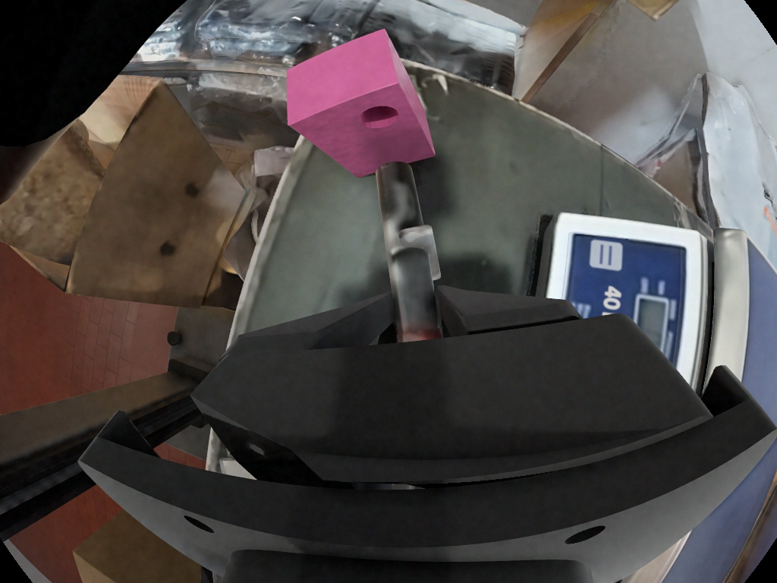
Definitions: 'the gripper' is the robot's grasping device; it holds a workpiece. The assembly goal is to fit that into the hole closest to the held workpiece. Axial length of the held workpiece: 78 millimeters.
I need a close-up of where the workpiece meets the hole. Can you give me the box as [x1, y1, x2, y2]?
[260, 10, 560, 310]
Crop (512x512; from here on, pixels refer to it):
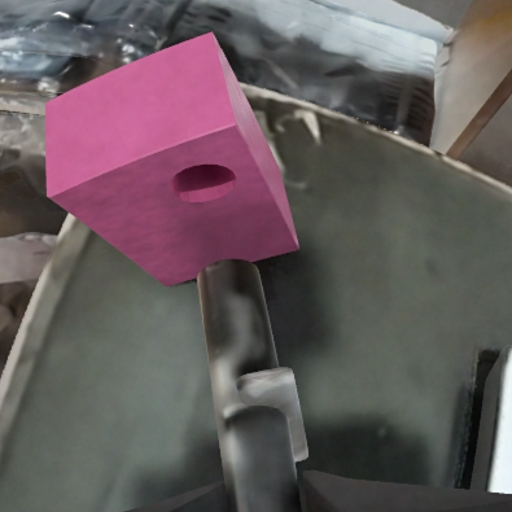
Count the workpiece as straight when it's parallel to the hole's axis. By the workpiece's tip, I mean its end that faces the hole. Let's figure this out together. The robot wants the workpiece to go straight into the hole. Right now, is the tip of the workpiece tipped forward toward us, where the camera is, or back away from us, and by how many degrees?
Back away from us, 10 degrees.
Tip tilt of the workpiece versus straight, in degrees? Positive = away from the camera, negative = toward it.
+10°
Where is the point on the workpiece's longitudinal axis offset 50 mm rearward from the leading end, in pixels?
(258, 462)
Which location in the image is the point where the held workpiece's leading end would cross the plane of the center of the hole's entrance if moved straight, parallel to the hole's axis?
(210, 183)
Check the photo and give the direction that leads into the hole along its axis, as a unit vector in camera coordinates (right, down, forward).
[-0.15, -0.99, 0.06]
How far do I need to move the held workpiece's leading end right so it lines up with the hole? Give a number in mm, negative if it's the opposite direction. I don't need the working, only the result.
-2.1
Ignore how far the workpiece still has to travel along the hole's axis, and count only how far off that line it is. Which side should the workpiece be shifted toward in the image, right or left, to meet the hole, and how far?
Left, 2.1 mm
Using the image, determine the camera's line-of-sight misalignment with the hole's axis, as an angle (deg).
55°
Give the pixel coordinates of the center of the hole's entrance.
(202, 184)
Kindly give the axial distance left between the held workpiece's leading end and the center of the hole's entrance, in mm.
29.8 mm
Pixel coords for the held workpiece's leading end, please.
(227, 275)
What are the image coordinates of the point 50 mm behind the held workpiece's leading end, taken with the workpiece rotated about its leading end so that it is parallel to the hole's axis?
(261, 468)
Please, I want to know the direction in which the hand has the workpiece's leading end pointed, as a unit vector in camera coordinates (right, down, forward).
[-0.13, -0.96, 0.24]
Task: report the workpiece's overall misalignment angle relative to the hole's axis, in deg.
10°
